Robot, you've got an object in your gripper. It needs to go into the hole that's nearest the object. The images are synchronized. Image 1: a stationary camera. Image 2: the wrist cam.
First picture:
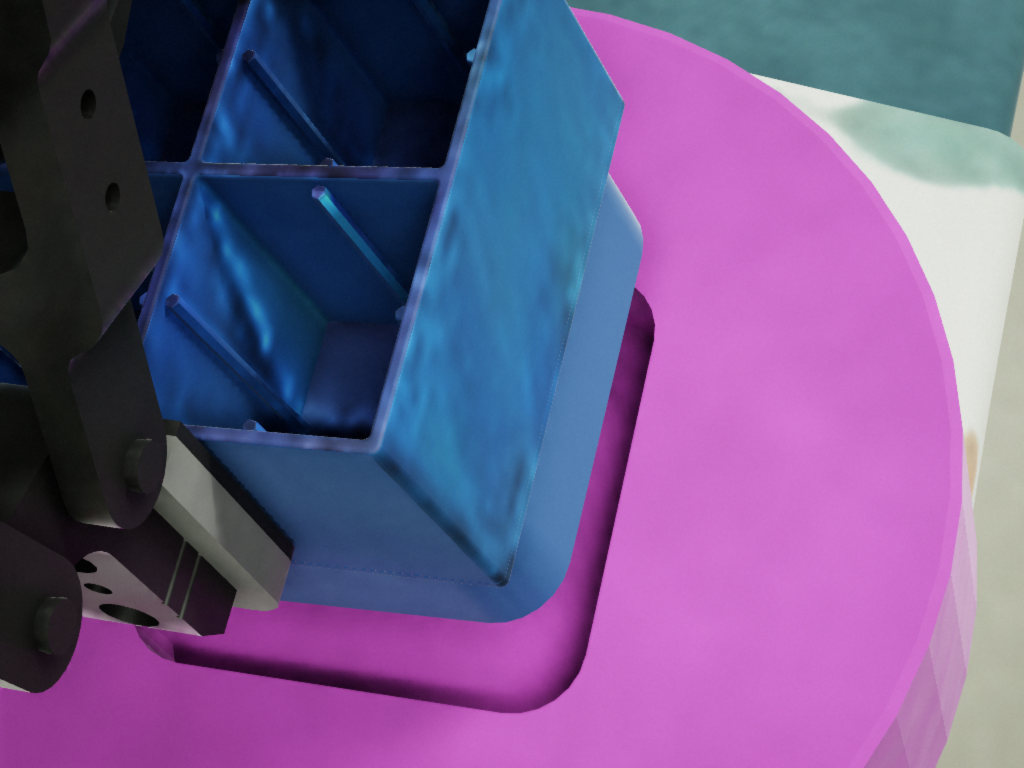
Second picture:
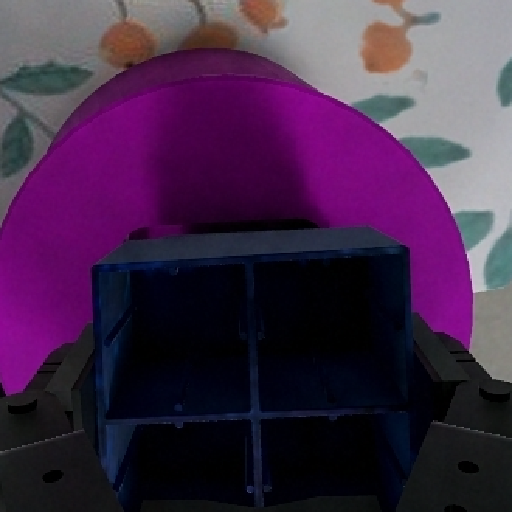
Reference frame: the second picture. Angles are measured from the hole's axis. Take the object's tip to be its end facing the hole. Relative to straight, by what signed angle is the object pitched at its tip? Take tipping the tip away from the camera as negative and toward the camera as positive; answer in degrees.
-8°
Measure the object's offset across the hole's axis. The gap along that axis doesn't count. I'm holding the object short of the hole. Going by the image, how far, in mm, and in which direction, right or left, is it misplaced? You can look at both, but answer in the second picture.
6.5 mm, right
